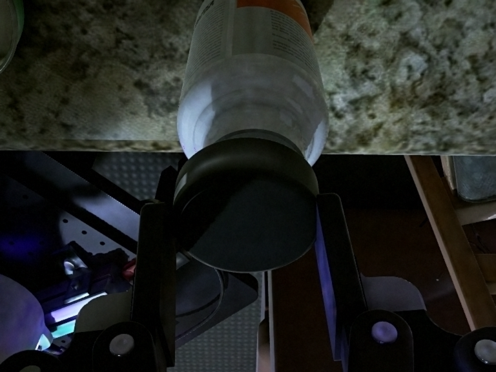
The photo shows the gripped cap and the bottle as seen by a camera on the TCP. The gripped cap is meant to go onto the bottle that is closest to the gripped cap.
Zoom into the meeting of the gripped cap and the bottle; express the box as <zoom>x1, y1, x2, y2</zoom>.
<zoom>120, 90, 320, 290</zoom>
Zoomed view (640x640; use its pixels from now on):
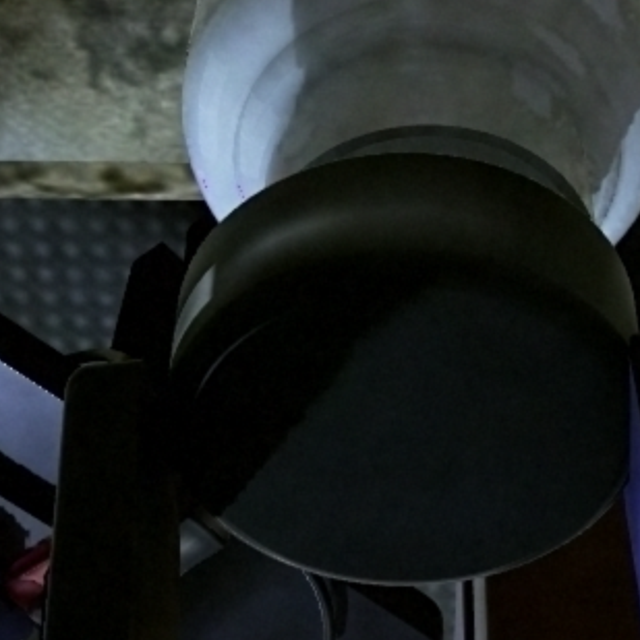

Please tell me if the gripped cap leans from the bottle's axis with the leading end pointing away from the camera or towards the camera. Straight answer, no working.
Towards

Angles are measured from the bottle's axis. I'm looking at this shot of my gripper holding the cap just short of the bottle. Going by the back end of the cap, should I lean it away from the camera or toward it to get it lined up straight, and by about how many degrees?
Toward the camera, 4°

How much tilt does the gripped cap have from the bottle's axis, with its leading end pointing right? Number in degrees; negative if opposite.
-1

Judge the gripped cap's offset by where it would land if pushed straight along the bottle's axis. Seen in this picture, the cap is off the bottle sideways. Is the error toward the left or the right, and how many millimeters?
Toward the left, 2 mm

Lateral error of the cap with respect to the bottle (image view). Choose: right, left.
Left
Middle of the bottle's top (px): x=427, y=268
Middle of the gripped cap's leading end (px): x=406, y=327
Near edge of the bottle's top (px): x=428, y=123
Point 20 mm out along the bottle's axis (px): x=429, y=416
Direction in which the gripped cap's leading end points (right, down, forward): [-0.01, -0.69, 0.73]
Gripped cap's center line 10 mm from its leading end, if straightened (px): x=405, y=404
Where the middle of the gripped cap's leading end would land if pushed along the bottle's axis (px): x=406, y=269
